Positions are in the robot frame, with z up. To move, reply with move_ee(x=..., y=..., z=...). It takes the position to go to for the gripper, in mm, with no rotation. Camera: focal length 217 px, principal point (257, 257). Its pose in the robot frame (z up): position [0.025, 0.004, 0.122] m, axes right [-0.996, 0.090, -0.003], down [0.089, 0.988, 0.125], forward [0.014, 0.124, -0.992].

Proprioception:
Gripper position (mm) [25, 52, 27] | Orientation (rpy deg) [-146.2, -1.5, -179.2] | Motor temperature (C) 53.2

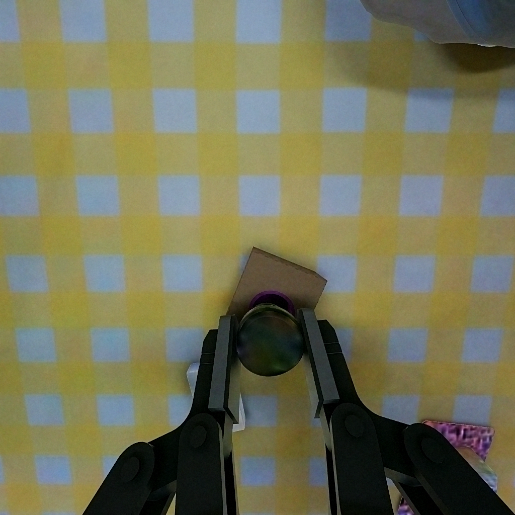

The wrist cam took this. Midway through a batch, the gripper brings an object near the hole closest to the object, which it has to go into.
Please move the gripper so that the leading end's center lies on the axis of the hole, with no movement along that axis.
move_ee(x=22, y=51, z=27)
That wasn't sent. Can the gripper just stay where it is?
move_ee(x=25, y=52, z=27)
